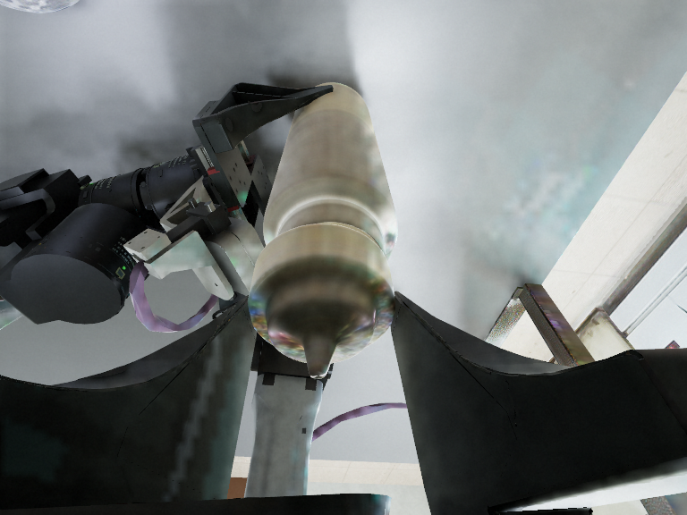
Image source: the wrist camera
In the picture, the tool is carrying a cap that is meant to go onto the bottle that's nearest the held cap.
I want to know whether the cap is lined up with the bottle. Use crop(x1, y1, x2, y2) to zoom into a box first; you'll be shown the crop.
crop(170, 140, 470, 440)
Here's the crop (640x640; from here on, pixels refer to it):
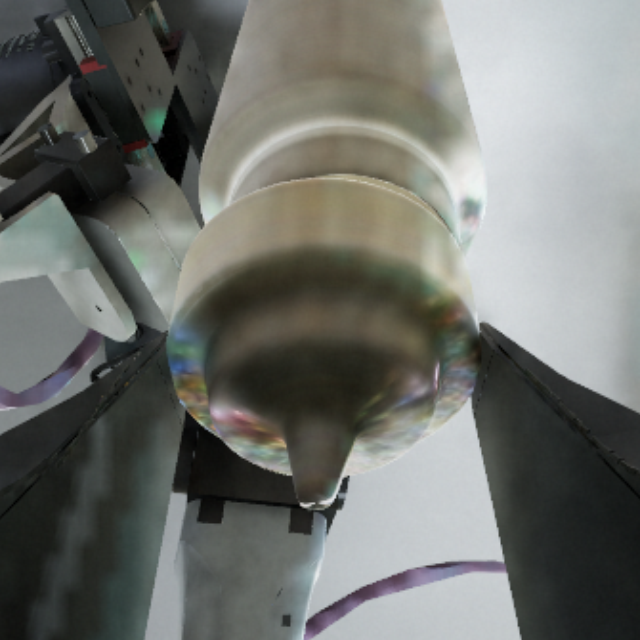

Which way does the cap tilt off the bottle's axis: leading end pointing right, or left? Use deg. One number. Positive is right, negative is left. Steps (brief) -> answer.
Leading end at [326, 296]
30 mm back along its center line: [325, 412]
If it were straight, that would be at [321, 412]
The difference has a component of 3.4 px right
At about 5.75 px/mm, that's 3.4 / 5.75 = 0.6 mm
Its back end leans asin(0.6 / 30) = 1° that way, so its leading end points left
Final answer: -1

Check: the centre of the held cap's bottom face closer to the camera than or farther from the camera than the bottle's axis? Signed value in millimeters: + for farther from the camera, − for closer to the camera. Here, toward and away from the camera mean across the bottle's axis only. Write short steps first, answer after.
Leading end at [326, 296], bottle at [342, 272]
Gap along the axis ≈ 10.8 mm
Pushed straight on, it lands at [327, 263]
Its miss has a component of 9.0 px closer to the camera
Scale that way ≈ 3.52 px/mm
Offset = 9.0 / 3.52 = 2.6 mm
Final answer: -2.6

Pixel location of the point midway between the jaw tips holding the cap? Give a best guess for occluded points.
[325, 320]

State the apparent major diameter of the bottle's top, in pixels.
240

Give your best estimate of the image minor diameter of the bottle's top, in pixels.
184

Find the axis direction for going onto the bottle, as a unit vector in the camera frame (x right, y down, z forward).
[-0.02, -0.62, 0.78]

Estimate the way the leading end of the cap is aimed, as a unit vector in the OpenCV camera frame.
[-0.04, -0.63, 0.78]
